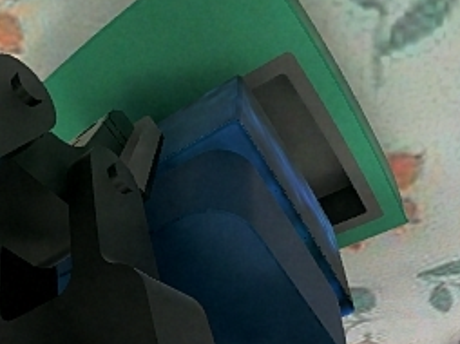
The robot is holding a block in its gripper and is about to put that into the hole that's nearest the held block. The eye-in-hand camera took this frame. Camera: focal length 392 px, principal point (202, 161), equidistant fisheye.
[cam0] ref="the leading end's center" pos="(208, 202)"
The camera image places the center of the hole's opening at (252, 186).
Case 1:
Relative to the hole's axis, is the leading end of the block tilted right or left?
left

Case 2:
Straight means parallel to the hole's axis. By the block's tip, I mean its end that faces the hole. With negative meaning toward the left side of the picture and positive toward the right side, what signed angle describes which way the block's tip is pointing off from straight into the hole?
-3°

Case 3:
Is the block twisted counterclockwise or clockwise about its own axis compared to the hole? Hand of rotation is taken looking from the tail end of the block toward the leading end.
clockwise

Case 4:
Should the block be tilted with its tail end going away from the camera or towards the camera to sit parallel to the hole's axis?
away

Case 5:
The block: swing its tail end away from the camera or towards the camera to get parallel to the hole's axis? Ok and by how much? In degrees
away, 10°

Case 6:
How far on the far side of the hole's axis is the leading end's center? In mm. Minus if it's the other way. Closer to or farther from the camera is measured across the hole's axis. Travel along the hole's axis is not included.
-1

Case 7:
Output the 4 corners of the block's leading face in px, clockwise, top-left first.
(80, 172), (239, 72), (333, 229), (185, 293)

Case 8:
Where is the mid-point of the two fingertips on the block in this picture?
(197, 241)

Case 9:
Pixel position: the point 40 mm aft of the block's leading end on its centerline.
(193, 288)

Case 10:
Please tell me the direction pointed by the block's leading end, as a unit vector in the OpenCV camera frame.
[0.10, -0.44, 0.89]

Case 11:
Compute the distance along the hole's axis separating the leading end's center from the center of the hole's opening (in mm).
14 mm

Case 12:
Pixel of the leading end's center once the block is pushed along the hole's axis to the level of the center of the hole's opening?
(214, 177)

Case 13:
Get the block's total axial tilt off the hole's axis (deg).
11°
